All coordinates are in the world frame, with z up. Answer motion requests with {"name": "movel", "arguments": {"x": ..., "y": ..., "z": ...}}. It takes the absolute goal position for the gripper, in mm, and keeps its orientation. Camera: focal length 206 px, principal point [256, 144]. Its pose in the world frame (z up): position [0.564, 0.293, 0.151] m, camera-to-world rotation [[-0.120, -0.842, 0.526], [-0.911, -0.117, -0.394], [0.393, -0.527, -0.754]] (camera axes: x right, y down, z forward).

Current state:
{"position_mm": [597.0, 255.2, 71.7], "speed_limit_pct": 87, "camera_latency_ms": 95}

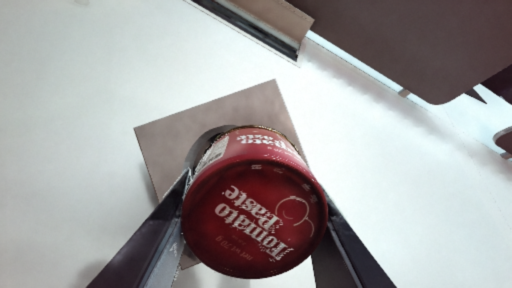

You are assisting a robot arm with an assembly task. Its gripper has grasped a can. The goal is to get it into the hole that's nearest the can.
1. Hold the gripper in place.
{"name": "movel", "arguments": {"x": 597.0, "y": 255.2, "z": 71.7}}
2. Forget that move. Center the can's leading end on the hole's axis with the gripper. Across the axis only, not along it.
{"name": "movel", "arguments": {"x": 598.5, "y": 265.9, "z": 67.8}}
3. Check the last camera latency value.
95 ms
